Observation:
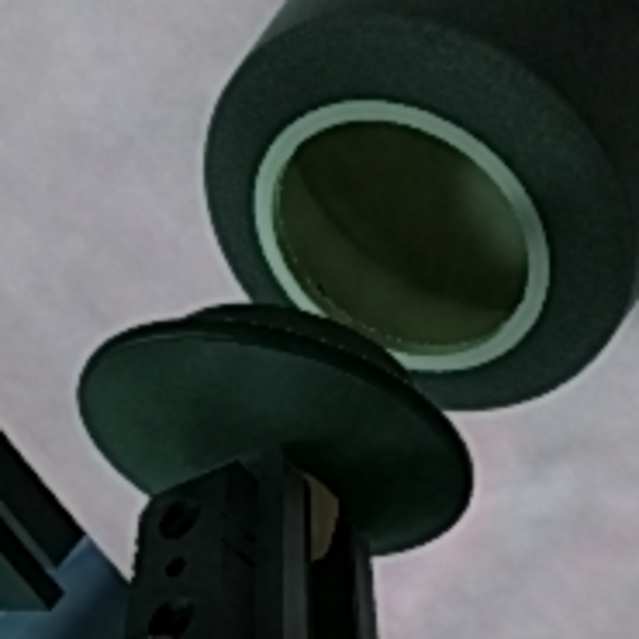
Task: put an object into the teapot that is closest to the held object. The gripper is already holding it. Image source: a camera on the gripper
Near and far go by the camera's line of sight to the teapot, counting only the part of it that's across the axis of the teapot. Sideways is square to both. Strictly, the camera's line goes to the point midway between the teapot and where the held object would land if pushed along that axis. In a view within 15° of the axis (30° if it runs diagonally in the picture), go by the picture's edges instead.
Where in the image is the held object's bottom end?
[290, 390]
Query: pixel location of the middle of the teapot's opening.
[394, 245]
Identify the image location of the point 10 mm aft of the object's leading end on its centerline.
[273, 444]
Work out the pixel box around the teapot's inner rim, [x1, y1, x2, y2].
[270, 119, 528, 356]
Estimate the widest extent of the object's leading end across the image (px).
273 px
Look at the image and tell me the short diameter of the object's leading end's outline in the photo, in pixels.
149 px
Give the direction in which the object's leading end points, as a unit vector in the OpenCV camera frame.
[0.25, -0.64, 0.73]
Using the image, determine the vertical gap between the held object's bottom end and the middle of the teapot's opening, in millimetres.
42 mm
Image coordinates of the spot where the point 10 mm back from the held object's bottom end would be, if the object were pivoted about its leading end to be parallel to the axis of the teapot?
[259, 432]
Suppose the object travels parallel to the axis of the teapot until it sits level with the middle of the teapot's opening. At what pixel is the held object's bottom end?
[394, 246]
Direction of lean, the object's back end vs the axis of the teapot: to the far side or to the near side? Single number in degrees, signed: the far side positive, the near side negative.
6
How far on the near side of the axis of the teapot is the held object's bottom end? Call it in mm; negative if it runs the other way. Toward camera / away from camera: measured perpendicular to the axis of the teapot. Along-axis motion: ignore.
0
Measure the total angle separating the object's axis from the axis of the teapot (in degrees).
16 degrees
